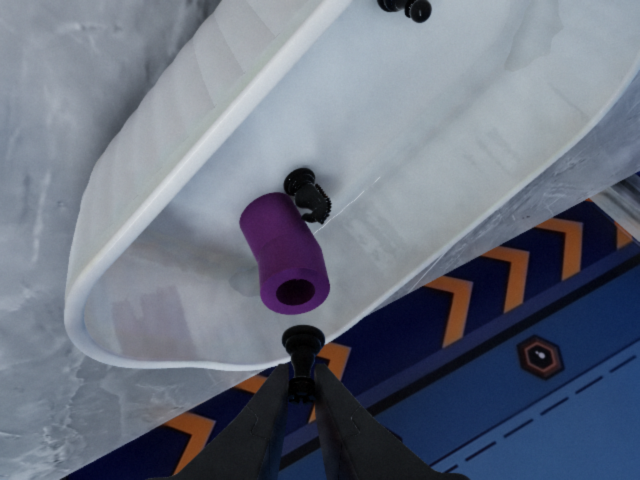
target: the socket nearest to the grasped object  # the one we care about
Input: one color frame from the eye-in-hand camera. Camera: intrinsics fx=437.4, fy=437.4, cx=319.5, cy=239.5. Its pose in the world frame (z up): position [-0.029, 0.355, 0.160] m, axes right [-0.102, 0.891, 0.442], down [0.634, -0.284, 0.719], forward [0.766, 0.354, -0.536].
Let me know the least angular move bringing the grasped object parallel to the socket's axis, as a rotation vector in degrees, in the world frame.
[-9, -1, -2]
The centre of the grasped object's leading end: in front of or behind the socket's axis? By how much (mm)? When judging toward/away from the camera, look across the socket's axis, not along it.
in front, 7.1 mm
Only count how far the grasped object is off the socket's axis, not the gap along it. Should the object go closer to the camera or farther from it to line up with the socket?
Farther
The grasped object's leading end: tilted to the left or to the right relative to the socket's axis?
right
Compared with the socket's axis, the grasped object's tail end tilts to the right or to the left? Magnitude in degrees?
left, 9 degrees
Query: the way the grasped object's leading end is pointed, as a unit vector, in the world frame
[0.13, 0.45, -0.88]
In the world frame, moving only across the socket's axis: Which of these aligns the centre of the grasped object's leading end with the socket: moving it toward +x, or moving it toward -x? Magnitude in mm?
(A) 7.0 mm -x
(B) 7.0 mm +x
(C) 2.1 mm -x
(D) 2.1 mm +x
B
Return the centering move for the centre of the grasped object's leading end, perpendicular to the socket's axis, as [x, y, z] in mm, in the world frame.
[7.0, 0.1, 1.3]
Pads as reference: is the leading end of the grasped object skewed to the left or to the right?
right
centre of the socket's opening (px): [295, 292]
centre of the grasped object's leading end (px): [303, 336]
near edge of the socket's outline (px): [293, 279]
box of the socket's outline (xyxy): [275, 278, 315, 305]
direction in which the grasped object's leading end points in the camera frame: [0.00, -0.68, 0.73]
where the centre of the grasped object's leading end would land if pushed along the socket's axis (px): [295, 282]
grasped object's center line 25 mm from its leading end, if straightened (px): [311, 389]
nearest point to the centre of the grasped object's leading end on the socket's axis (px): [303, 346]
